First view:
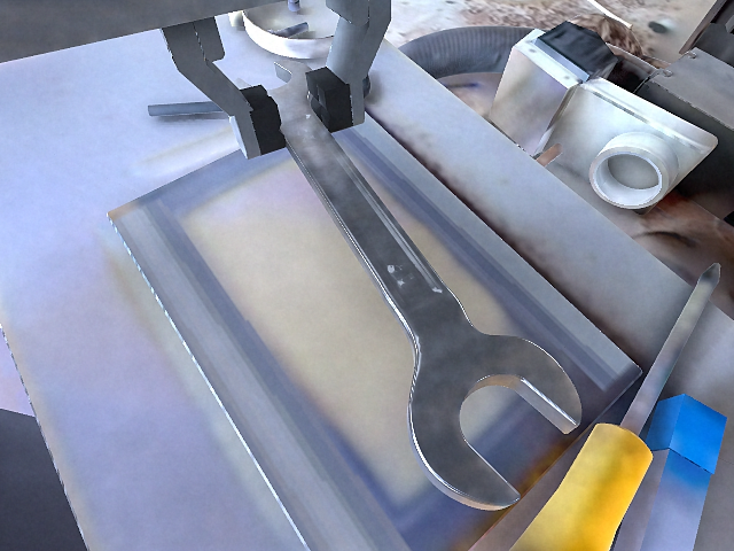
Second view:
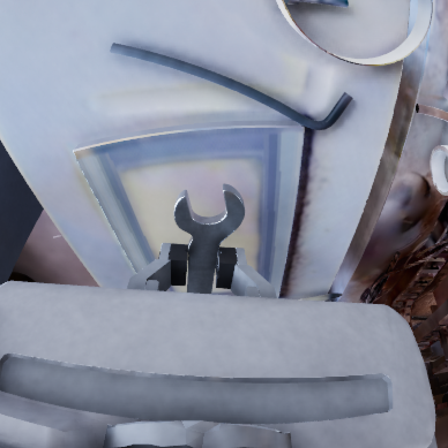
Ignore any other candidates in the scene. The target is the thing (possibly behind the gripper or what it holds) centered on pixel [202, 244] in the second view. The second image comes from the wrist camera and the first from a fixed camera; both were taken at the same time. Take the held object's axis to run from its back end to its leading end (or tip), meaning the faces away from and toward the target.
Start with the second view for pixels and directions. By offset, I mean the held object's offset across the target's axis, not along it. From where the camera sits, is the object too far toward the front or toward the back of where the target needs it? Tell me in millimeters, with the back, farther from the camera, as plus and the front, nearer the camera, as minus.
-1.4 mm
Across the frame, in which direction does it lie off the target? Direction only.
left
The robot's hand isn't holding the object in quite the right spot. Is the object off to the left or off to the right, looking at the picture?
It's off to the left.
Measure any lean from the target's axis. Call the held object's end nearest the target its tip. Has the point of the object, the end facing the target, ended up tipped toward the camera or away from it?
Away from it
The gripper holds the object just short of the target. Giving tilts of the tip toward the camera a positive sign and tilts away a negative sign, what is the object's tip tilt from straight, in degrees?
-8.3°
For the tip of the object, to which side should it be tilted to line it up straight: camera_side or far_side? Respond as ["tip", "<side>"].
["tip", "camera_side"]
